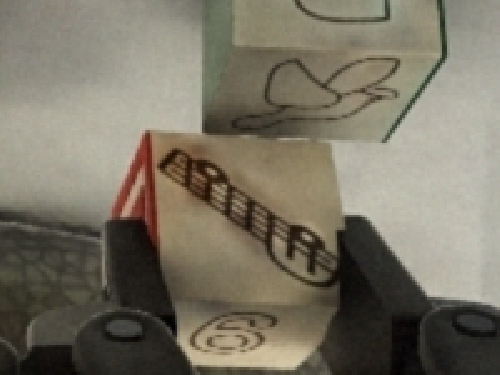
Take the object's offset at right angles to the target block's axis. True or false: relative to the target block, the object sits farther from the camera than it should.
True
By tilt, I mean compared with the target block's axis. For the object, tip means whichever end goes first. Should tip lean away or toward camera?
toward
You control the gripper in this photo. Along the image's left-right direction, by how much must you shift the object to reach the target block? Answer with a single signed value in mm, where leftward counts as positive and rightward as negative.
-16.4 mm
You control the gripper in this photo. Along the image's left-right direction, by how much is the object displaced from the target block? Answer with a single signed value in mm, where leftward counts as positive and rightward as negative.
+16.4 mm
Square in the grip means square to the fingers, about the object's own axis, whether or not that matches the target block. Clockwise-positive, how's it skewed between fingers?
+7°
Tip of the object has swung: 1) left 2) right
1
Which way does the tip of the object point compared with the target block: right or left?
Left
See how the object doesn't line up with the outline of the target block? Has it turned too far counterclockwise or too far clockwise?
clockwise
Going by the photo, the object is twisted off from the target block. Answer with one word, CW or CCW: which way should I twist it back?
CCW
